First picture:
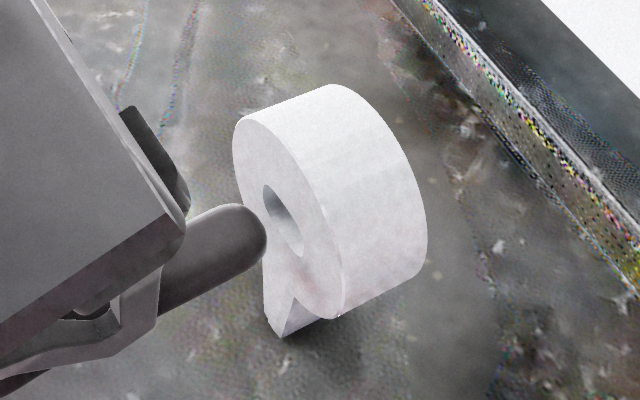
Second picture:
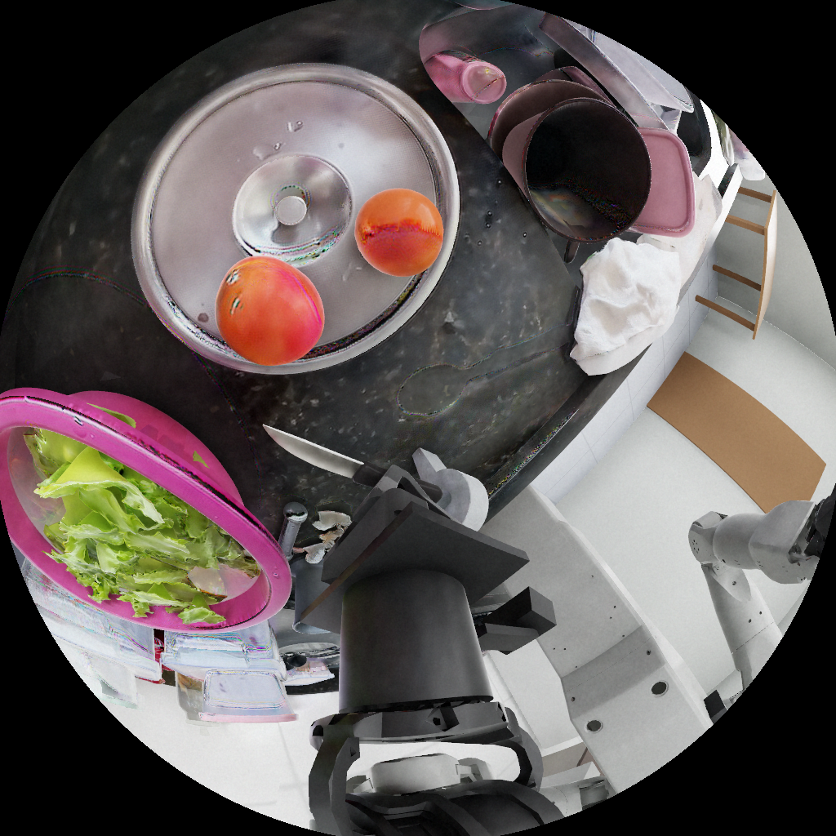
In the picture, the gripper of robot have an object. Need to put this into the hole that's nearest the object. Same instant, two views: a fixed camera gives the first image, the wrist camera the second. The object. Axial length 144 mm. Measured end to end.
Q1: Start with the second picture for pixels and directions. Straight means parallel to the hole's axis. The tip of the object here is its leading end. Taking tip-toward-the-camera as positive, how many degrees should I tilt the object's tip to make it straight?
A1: -3.8 degrees
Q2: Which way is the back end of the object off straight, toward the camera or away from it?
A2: Away from the camera, by 3.8°.
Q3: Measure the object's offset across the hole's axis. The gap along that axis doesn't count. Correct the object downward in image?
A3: Yes
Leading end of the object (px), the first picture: (260, 223)
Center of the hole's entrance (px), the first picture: (282, 220)
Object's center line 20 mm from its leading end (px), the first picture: (193, 258)
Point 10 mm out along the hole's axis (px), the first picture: (249, 235)
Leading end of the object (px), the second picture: (438, 498)
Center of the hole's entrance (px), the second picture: (441, 502)
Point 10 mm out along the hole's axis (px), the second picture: (433, 500)
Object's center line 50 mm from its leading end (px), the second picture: (388, 481)
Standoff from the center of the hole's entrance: 5 mm
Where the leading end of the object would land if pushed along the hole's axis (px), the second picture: (443, 499)
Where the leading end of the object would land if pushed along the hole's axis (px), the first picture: (277, 215)
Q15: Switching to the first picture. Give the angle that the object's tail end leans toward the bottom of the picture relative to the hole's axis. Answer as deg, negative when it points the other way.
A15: 3.2
